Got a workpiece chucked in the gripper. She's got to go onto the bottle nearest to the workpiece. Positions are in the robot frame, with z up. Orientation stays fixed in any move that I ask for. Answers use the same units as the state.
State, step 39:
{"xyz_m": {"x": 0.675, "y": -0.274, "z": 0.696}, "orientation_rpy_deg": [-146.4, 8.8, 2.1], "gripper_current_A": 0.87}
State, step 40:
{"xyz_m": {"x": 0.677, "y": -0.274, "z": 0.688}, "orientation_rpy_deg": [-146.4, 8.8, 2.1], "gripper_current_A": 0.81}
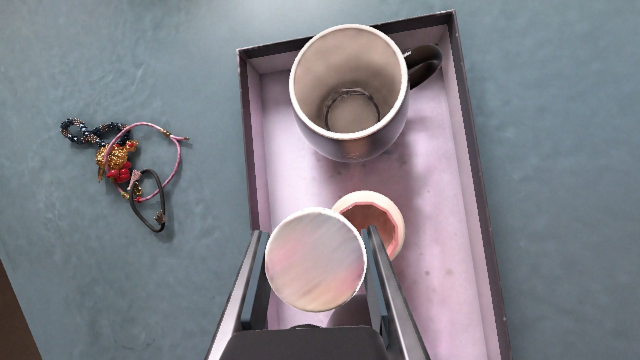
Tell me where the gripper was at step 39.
{"x": 0.675, "y": -0.274, "z": 0.696}
